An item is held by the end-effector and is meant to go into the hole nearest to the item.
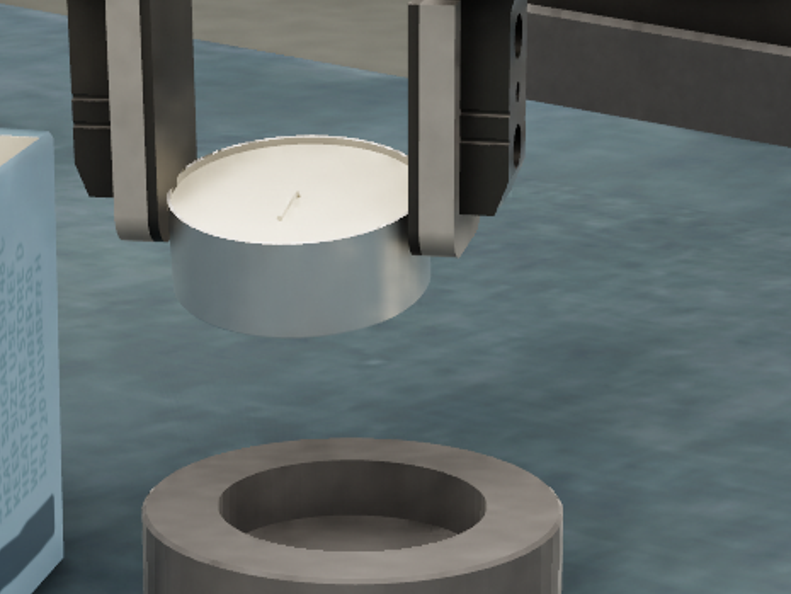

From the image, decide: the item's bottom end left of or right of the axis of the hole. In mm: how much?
left, 7.4 mm
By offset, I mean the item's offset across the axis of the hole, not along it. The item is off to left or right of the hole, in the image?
Left
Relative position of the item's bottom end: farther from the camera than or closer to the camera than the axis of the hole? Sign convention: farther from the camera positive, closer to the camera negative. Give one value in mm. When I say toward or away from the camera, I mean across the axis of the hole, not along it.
8.8
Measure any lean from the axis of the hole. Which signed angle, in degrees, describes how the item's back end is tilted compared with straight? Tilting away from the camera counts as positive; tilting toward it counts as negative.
-10°
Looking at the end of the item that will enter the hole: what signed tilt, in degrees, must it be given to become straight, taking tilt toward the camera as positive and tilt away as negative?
10°
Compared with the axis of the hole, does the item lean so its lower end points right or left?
right
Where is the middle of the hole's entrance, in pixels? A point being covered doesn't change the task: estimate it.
(352, 504)
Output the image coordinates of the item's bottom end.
(301, 280)
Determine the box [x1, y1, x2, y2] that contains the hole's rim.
[218, 460, 486, 551]
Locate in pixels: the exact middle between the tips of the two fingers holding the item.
(299, 193)
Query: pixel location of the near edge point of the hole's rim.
(353, 551)
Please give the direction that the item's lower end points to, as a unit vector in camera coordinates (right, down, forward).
[0.06, 0.88, 0.46]
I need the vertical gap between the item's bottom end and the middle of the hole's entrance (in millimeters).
31.7 mm
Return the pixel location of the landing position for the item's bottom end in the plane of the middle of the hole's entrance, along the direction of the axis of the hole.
(302, 484)
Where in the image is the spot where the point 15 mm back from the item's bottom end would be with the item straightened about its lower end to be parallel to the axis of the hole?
(301, 181)
